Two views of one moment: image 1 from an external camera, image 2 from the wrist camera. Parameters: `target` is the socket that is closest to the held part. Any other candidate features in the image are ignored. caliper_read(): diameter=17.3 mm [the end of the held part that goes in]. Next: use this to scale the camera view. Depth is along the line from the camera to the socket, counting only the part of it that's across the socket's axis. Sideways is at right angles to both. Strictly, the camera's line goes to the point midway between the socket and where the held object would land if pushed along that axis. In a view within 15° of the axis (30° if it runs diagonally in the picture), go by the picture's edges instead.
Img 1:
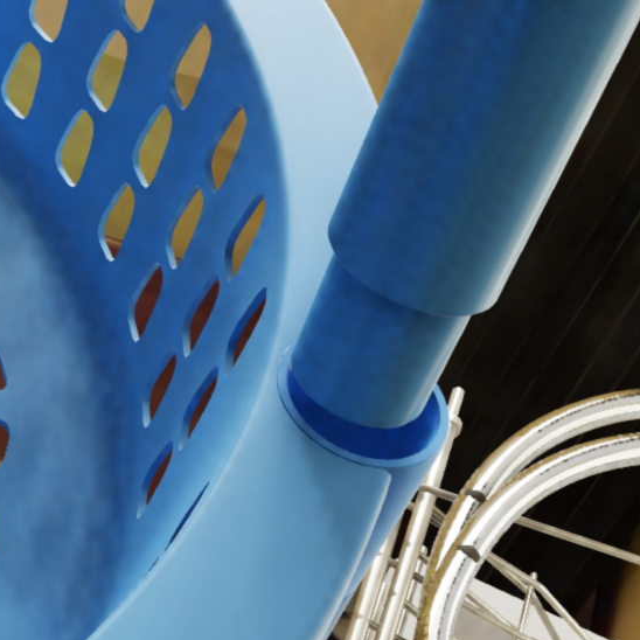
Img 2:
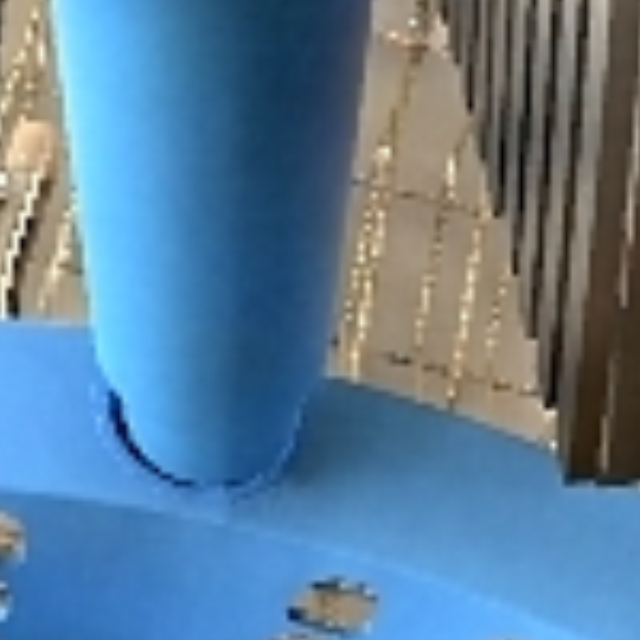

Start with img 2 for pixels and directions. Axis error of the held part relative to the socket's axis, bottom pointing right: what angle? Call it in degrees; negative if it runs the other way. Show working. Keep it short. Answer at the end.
Bottom at (213, 405)
50 mm back along its center line: (213, 161)
If it were straight, that would be at (330, 178)
The difference has a component of 112.2 px left
At about 13.12 px/mm, that's 112.2 / 13.12 = 8.6 mm
Its top leans asin(8.6 / 50) = 10° that way, so its bottom points right
So: +10

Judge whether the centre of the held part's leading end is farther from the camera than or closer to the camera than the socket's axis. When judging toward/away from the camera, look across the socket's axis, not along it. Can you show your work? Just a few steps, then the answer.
Img 2: bottom at (213, 405), socket at (206, 395)
Img 1: bottom at (355, 383), socket at (364, 396)
Let g be the gap along the axis, d the offset away from img 2's camera, and s the offset to the right in img 2
s ≈ 1.1 mm
In img 2 it looks -0.6 mm out along the axis: 0.39 g + 0.92 d - 0.01 s = -0.6
In img 1 it looks 0.9 mm out along the axis: 0.74 g - 0.08 d - 0.67 s = 0.9
Solving: g = 2.0 mm, d = -1.5 mm
So: closer

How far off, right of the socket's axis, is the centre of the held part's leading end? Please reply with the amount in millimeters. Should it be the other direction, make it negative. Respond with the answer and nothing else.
+1.1
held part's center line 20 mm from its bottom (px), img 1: (418, 249)
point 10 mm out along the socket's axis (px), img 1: (393, 340)
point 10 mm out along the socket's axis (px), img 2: (225, 359)
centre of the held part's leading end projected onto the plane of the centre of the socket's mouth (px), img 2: (209, 412)
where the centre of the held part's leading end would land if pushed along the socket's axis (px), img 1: (350, 394)
